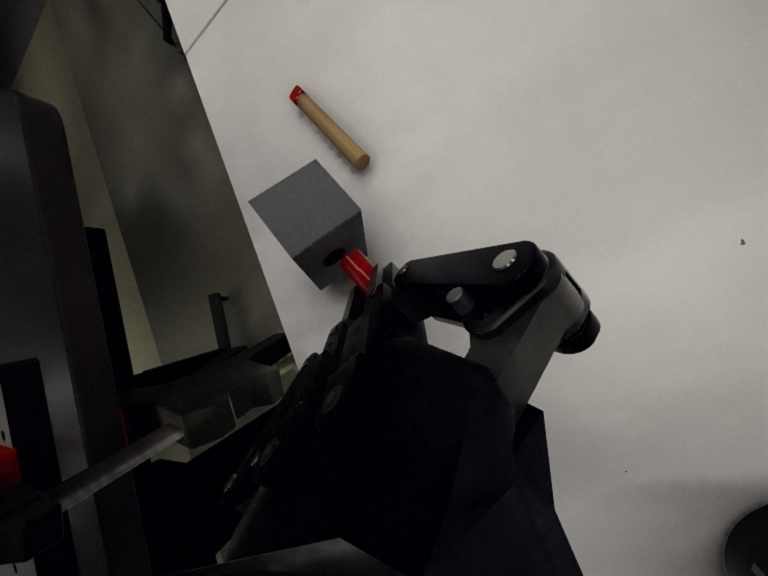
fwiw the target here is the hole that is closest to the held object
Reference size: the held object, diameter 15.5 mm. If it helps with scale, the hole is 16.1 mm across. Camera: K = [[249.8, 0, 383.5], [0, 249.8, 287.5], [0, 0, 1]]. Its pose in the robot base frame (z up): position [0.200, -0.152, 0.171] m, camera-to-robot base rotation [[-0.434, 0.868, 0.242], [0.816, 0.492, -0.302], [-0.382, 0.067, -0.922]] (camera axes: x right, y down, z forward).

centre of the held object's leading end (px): [349, 257]
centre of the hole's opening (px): [334, 257]
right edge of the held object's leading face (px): [359, 249]
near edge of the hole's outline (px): [330, 253]
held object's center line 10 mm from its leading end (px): [360, 269]
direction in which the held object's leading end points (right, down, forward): [-0.64, -0.75, 0.16]
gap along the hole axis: 5.8 mm
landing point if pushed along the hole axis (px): [344, 251]

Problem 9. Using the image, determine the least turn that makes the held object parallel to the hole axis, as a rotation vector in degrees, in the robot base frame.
[3, -1, 1]

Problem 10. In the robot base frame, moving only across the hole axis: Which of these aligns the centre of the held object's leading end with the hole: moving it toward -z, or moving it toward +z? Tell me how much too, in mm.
+z, 4.8 mm

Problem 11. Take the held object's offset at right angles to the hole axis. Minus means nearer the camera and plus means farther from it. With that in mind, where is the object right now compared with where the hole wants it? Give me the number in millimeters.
+2.2 mm

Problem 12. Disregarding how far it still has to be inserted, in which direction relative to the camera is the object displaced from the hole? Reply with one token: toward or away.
away

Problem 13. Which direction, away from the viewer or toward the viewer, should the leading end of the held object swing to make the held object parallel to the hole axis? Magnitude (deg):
away, 2.8°

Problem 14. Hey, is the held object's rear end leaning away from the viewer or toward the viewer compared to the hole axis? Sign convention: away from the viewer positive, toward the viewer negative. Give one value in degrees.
2.8

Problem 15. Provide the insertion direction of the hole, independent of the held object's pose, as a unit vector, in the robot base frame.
[-0.32, -0.95, 0.00]

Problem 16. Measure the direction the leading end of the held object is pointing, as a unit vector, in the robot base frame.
[-0.33, -0.94, 0.05]

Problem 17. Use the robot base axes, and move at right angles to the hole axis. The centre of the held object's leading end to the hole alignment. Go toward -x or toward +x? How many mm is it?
+x, 5.5 mm
